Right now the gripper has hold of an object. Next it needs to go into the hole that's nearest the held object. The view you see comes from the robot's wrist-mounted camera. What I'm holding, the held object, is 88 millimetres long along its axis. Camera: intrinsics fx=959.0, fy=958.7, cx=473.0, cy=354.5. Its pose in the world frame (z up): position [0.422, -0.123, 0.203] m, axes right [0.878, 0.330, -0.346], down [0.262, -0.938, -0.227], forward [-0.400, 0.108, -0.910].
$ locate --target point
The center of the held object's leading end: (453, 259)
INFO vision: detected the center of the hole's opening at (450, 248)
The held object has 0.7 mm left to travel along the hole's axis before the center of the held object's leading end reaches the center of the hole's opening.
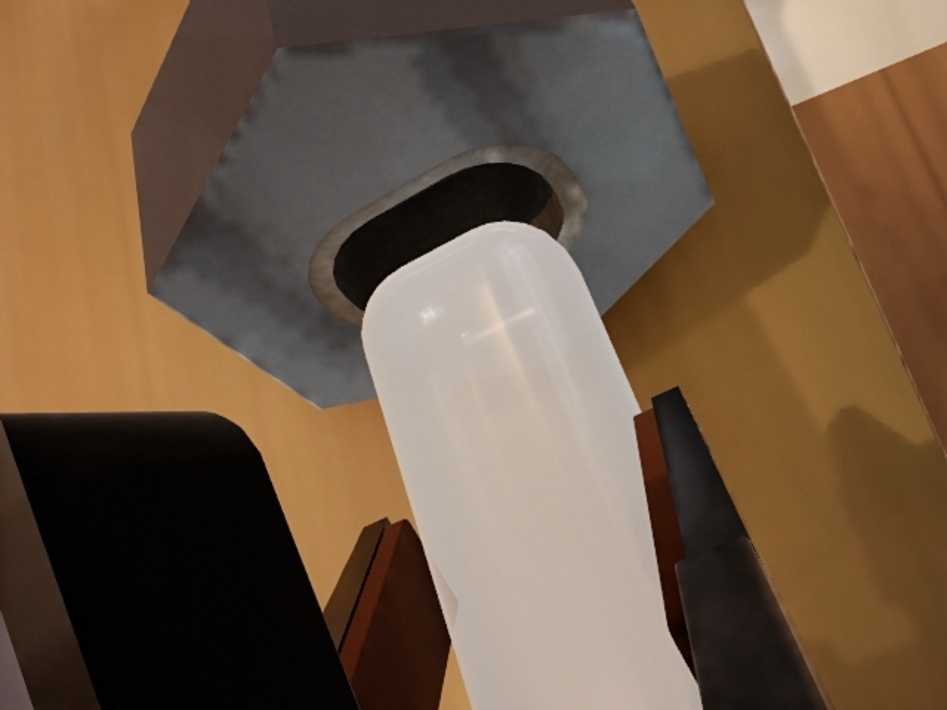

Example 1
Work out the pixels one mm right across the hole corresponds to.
6.5
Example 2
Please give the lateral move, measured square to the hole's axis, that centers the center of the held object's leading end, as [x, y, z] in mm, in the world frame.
[0.2, 0.7, 1.9]
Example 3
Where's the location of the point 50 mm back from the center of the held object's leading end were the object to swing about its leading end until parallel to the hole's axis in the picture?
(554, 552)
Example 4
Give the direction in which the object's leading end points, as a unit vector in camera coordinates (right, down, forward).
[-0.31, -0.85, 0.43]
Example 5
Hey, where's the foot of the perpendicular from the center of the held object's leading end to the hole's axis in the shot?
(451, 251)
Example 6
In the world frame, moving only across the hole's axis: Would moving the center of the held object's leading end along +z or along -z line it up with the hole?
+z
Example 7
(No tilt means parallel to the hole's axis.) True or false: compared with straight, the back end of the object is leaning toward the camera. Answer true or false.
false
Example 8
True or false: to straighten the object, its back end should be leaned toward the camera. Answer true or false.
true
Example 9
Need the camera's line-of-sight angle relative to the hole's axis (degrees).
50.1°
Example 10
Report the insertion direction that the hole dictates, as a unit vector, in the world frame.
[-0.66, 0.71, -0.23]
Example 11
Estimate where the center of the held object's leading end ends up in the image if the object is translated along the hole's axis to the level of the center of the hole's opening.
(452, 256)
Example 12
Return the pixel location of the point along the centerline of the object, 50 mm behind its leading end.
(565, 564)
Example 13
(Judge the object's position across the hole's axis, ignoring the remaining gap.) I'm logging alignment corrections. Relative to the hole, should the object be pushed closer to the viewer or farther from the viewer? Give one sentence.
It should be pushed closer to the viewer.
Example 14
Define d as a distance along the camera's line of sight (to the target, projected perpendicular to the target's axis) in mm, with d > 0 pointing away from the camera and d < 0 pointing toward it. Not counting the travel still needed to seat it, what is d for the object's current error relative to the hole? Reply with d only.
2.0
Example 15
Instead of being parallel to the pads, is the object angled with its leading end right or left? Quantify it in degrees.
left, 0.4°
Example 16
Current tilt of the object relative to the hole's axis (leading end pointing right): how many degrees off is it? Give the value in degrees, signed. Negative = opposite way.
-1.0
